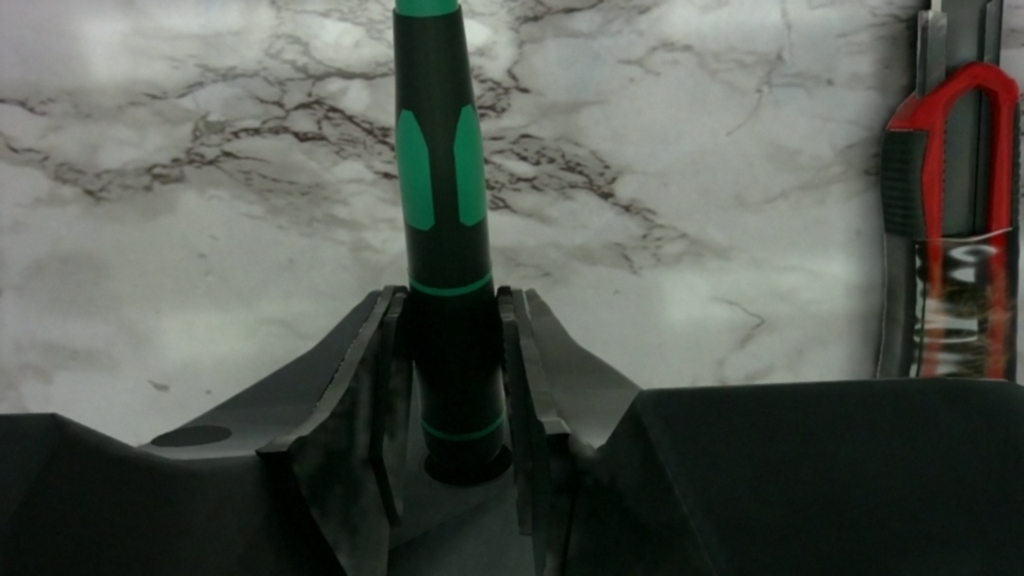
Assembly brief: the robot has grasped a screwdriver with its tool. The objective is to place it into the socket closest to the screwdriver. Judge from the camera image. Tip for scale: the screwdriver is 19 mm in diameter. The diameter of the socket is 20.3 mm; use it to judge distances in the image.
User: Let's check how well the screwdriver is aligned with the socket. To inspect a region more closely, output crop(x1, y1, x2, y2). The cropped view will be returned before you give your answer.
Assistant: crop(330, 90, 740, 500)
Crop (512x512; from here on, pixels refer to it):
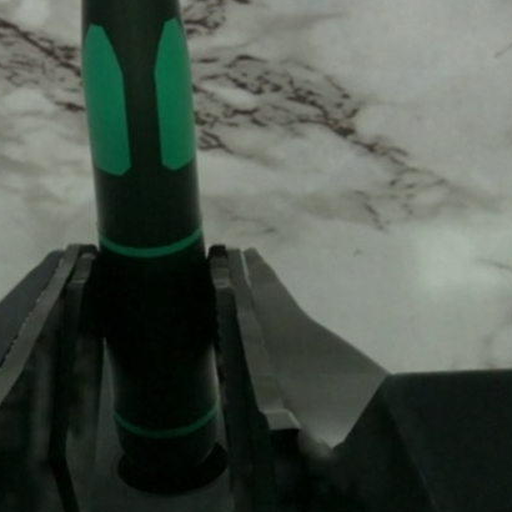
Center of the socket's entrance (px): (172, 462)
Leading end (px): (169, 443)
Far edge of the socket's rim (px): (170, 434)
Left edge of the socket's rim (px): (116, 468)
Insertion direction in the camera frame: [0.06, 0.95, 0.31]
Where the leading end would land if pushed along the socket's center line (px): (170, 453)
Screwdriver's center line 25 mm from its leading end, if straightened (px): (158, 317)
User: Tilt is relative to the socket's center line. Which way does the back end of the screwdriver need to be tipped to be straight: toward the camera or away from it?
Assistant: The back end needs to be tipped away from the camera.
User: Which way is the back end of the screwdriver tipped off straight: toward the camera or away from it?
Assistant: The back end is tipped toward the camera.
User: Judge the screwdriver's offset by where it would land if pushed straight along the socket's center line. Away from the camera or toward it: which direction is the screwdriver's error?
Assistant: Away from the camera.
